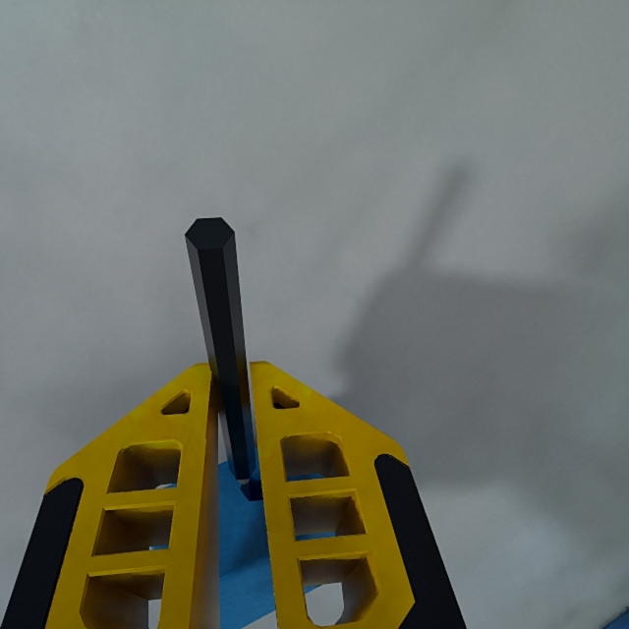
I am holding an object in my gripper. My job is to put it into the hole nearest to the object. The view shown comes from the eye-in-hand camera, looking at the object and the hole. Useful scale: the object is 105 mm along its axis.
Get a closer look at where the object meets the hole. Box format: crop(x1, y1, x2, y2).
crop(180, 420, 290, 530)
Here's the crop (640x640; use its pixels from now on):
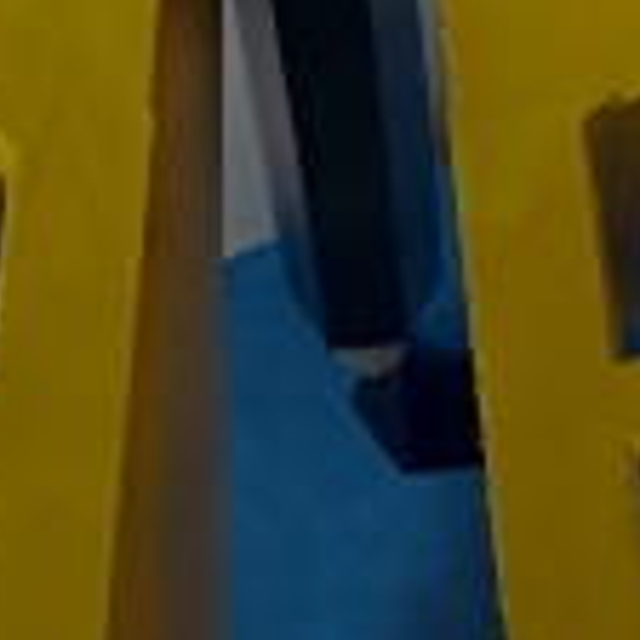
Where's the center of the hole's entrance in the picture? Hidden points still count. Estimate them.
(447, 389)
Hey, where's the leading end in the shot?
(380, 380)
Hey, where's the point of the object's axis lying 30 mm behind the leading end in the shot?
(345, 134)
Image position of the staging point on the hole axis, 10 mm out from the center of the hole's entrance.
(439, 291)
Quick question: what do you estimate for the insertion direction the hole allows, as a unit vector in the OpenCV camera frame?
[-0.03, 0.70, 0.72]
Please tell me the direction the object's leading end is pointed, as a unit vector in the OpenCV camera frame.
[-0.05, 0.60, 0.80]
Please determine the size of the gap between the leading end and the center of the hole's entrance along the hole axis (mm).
1.8 mm
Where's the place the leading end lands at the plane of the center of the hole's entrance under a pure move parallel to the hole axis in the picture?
(382, 397)
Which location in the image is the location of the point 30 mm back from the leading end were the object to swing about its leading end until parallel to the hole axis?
(343, 53)
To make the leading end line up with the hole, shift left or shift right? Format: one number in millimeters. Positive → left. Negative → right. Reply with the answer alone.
-3.4
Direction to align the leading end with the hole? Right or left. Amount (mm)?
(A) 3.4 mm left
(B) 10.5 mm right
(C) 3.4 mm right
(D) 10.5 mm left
C
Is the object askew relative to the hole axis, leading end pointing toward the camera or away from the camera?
away
